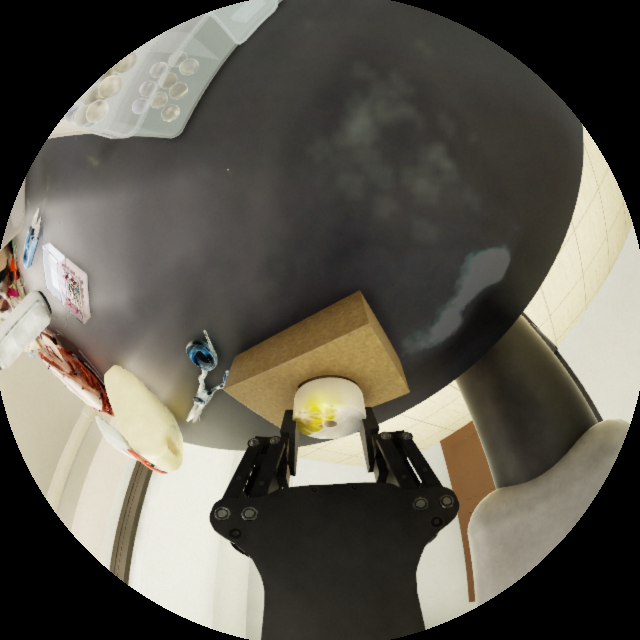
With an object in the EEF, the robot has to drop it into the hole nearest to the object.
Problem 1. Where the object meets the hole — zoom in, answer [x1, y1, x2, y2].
[270, 350, 390, 470]
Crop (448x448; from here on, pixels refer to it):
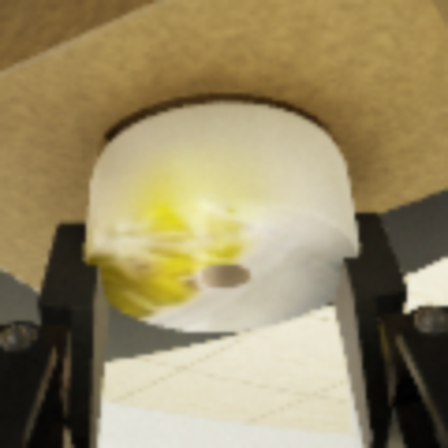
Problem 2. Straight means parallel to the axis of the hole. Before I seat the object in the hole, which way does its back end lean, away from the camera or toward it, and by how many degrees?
Toward the camera, by 2 degrees.
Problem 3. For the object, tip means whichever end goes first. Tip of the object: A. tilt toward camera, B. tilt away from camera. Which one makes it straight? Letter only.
A
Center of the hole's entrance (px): (217,170)
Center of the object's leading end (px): (219,181)
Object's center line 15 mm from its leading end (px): (222,259)
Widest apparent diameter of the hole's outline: 248 px
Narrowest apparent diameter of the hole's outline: 137 px
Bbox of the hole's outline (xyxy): [92, 93, 340, 231]
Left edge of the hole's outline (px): (93,171)
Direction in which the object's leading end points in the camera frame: [-0.01, -0.56, 0.83]
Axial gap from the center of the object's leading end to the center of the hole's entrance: 0.45 cm
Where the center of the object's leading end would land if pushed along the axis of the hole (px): (218,158)
